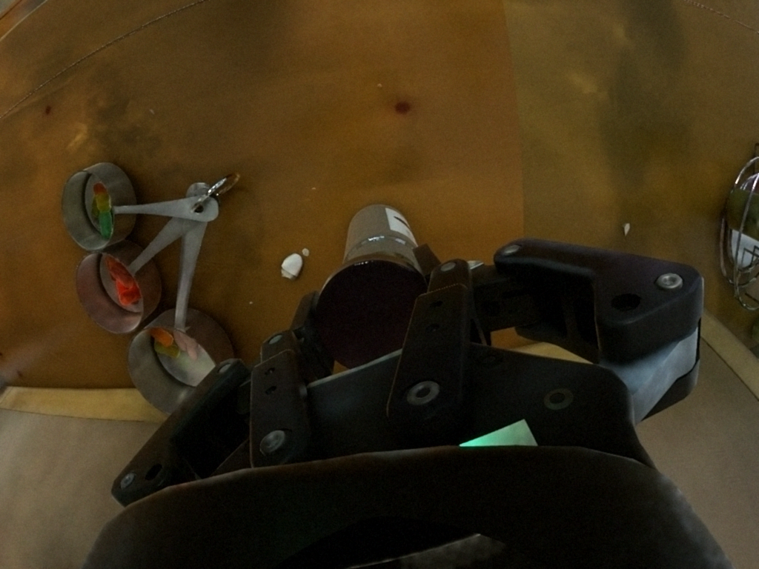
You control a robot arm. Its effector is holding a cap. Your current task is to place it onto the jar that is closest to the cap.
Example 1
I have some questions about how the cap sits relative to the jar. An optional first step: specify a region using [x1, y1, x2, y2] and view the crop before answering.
[250, 210, 450, 410]
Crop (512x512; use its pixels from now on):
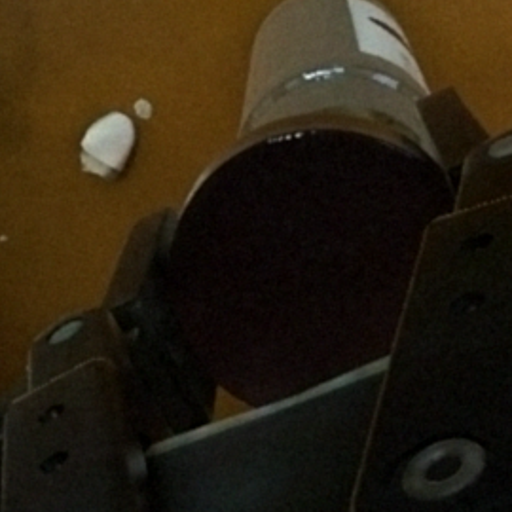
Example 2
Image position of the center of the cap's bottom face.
[324, 257]
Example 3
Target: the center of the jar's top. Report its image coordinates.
[345, 195]
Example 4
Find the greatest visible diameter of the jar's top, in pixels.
213
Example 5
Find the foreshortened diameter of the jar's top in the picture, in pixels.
191
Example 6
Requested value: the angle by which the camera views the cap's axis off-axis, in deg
20
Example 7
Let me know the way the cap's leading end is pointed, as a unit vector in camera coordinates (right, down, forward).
[-0.01, -0.27, 0.96]
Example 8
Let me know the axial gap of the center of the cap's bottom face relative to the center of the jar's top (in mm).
30
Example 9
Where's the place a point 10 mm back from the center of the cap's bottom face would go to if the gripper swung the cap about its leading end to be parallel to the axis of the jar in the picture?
[326, 291]
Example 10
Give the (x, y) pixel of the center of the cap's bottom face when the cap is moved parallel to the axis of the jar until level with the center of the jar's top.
[319, 177]
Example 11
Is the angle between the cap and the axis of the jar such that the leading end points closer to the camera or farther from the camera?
Farther
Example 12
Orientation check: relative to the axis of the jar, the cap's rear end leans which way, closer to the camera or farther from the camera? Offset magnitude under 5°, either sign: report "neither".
Closer
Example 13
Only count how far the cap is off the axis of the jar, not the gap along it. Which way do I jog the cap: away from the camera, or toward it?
away
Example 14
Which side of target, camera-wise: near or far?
Near.
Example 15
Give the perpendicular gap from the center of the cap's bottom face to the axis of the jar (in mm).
6
